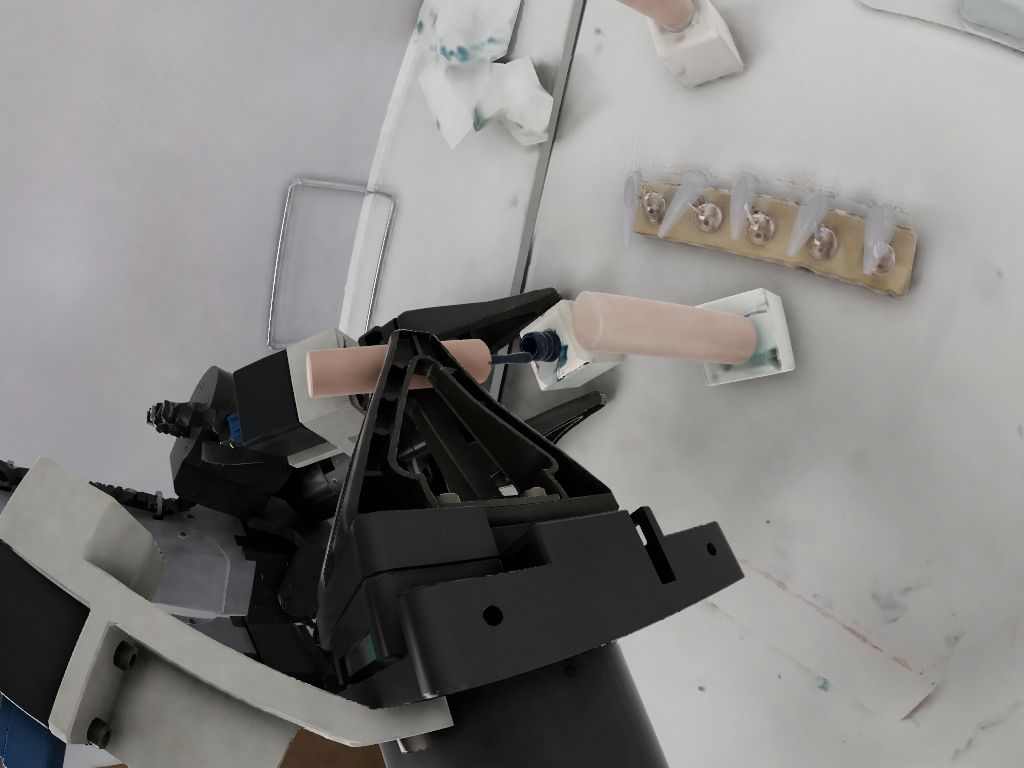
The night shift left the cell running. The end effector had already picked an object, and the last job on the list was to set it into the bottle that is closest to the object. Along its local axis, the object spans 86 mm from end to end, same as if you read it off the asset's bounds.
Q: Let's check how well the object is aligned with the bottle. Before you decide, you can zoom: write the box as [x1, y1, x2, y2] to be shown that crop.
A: [490, 310, 590, 410]
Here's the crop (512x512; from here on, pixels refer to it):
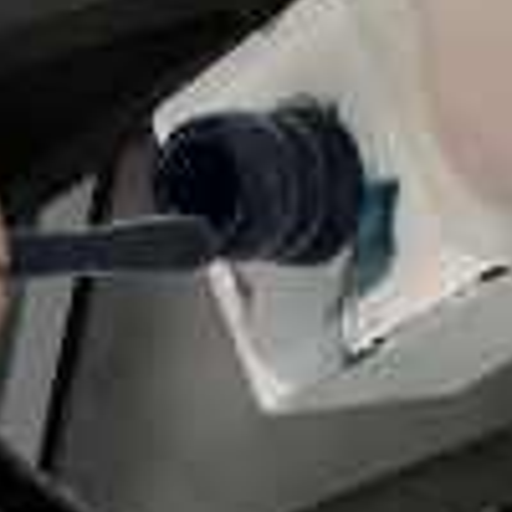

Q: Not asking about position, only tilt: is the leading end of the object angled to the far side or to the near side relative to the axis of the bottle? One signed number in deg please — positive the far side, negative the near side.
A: -4

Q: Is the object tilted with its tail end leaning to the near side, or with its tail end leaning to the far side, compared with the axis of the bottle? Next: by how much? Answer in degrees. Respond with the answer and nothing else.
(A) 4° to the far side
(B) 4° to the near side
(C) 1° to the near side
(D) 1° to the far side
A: A

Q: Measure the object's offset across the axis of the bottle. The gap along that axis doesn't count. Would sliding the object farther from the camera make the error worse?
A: No

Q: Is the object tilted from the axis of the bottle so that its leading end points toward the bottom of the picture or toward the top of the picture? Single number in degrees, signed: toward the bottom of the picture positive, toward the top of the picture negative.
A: -1

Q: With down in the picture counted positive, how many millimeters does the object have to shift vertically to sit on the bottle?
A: -4 mm
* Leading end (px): (208, 243)
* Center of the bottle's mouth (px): (197, 187)
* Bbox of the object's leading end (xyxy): [188, 214, 228, 272]
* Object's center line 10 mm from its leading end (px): (106, 250)
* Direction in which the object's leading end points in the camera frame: [0.76, -0.09, 0.65]
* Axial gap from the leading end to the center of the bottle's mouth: 5 mm
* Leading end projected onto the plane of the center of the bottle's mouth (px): (254, 242)
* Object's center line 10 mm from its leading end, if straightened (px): (112, 247)
